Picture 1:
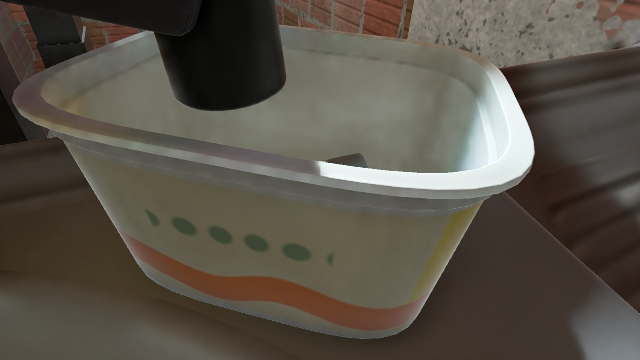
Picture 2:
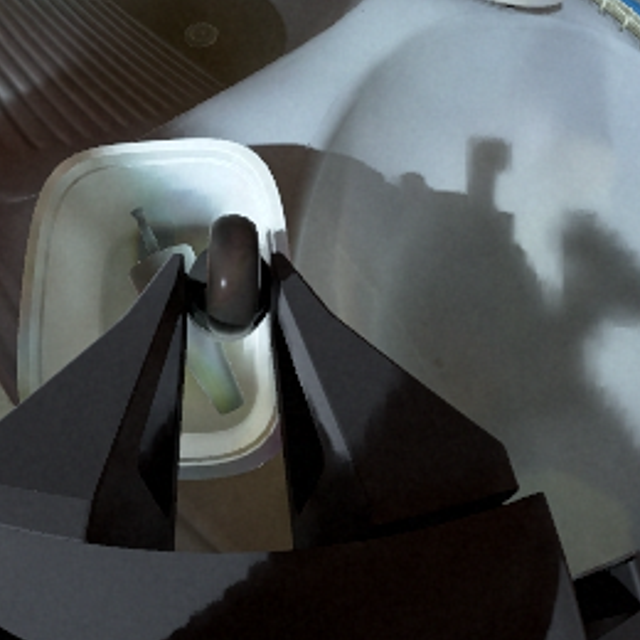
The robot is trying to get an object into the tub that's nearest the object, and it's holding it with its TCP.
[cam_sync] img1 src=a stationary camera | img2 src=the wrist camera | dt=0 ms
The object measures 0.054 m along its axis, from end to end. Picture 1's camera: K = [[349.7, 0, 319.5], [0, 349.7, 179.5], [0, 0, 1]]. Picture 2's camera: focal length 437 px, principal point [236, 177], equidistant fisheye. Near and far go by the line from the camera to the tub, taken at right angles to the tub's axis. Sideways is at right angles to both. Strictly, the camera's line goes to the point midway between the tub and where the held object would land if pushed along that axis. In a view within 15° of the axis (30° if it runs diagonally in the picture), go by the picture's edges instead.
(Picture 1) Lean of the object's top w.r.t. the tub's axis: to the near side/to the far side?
Near side

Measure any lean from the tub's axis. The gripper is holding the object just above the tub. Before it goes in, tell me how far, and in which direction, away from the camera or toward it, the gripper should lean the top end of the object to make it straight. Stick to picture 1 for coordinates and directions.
2 degrees, away from the camera

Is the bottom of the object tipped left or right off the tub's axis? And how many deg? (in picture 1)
Right, 5°

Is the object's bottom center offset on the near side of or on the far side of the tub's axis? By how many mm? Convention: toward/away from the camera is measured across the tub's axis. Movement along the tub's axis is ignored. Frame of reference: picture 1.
Near side, 20.3 mm

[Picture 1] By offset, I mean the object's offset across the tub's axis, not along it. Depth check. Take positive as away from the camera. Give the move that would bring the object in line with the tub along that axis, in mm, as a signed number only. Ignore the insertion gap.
+20.3

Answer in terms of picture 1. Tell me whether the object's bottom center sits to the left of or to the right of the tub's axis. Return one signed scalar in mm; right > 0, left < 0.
-14.0

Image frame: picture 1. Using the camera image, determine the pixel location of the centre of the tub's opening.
[289, 69]

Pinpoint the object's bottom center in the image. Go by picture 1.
[231, 86]

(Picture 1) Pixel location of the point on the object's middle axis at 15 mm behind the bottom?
[215, 10]

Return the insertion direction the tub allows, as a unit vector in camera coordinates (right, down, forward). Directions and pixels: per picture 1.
[-0.04, 0.80, 0.60]

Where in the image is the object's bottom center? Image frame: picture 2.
[226, 303]

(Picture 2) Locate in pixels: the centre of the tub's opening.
[149, 294]

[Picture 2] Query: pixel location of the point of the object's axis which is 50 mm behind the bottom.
[233, 264]

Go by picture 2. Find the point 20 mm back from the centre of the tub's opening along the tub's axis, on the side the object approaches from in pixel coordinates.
[134, 276]

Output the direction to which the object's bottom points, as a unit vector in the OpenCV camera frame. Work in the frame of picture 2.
[-0.05, 0.43, 0.90]

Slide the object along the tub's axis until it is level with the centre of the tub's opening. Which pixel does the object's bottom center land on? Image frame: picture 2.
[226, 306]

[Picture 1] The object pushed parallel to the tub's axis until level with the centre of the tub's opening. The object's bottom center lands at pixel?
[233, 102]

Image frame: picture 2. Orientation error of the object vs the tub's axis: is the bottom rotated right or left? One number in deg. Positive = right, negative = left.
-1
